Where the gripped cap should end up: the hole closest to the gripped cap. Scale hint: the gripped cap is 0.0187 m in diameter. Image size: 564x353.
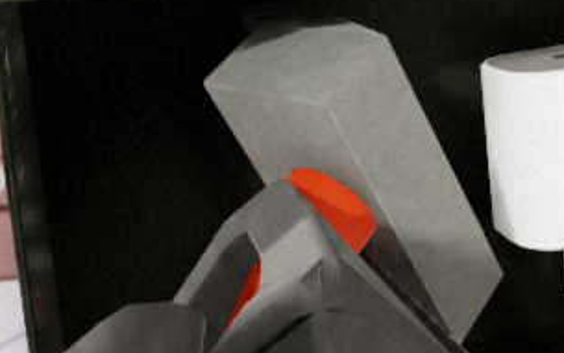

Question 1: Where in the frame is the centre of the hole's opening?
(331, 205)
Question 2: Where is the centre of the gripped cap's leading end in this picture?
(332, 202)
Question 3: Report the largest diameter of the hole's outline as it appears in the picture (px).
105
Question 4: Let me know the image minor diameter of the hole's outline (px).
42
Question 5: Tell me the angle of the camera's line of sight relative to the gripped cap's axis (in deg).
67
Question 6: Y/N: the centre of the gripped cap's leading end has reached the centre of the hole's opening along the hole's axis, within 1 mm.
Yes
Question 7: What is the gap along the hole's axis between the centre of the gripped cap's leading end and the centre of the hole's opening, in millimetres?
0.7
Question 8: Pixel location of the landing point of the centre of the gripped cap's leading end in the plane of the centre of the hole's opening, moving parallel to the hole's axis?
(334, 200)
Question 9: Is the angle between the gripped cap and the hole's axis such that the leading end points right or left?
Left
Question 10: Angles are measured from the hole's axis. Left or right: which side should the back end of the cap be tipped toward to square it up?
Left
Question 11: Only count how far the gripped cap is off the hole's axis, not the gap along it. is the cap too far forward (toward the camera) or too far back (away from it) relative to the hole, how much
too far forward, 2.7 mm
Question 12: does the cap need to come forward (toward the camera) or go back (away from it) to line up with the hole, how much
back, 2.7 mm
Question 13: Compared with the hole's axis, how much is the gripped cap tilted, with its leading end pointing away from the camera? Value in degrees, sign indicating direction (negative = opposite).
0
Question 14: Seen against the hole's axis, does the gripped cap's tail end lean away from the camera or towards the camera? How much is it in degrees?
0°
